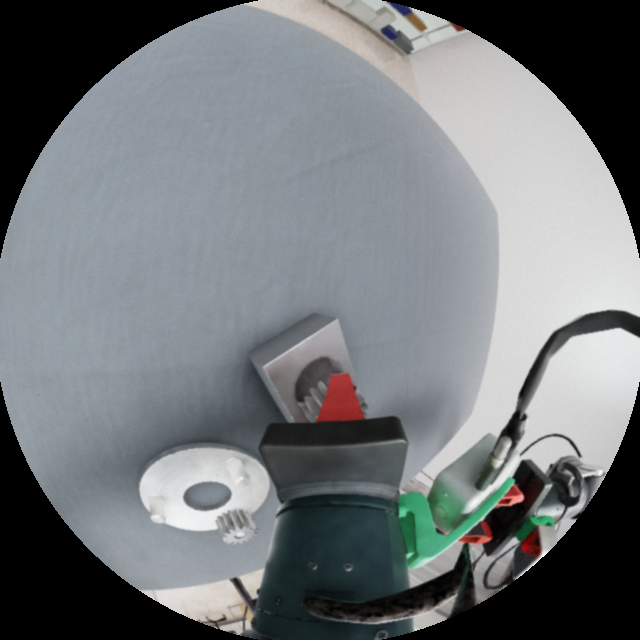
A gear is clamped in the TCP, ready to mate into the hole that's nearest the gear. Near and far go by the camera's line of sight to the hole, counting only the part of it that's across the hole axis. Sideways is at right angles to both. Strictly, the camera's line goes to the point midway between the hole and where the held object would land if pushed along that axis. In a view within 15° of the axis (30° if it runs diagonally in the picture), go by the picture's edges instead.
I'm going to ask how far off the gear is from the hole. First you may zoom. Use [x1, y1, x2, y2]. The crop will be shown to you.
[260, 340, 390, 470]
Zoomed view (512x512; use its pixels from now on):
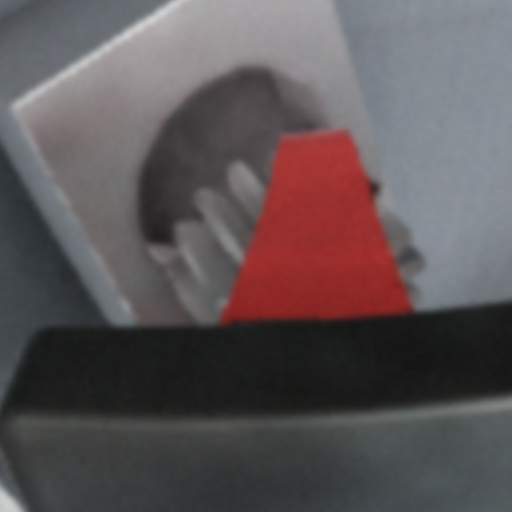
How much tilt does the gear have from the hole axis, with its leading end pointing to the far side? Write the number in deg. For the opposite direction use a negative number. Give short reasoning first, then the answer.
Leading end at (268, 241)
10 mm back along its center line: (288, 268)
If it were straight, that would be at (300, 263)
The difference has a component of 5.2 px to the near side
At about 3.32 px/mm, that's 5.2 / 3.32 = 1.6 mm
Its rear end leans asin(1.6 / 10) = 9° that way, so its leading end points to the far side
Final answer: 9
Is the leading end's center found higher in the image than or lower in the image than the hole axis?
Lower
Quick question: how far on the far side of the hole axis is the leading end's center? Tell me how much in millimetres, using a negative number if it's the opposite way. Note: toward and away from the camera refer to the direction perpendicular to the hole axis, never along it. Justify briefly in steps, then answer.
Leading end at (268, 241), hole at (238, 175)
Gap along the axis ≈ 9.8 mm
Pushed straight in, it lands at (239, 221)
Its miss has a component of 27.0 px to the far side
Scale that way ≈ 3.44 px/mm
Offset = 27.0 / 3.44 = 7.8 mm
Final answer: 7.8
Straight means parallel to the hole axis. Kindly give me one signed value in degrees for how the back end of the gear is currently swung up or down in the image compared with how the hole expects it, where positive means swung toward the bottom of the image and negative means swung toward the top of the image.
+11°
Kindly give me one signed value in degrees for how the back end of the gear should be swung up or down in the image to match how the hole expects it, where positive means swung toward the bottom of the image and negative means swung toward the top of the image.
-11°
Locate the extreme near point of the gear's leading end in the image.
(196, 190)
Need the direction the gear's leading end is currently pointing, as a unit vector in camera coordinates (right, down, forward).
[-0.36, -0.22, 0.91]
